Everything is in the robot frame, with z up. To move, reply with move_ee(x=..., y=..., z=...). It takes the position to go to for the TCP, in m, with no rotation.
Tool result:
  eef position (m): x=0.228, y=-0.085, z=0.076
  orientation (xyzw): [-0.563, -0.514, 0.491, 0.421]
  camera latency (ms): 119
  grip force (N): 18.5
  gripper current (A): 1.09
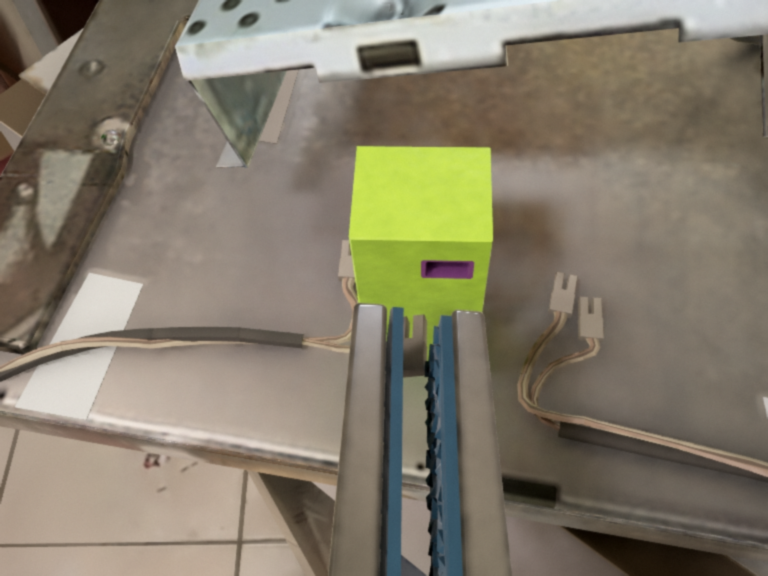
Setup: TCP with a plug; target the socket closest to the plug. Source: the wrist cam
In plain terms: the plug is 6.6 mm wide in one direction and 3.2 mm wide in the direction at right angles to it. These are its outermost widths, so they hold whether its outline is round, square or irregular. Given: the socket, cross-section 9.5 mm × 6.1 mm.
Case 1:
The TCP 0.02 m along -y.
move_ee(x=0.228, y=-0.105, z=0.076)
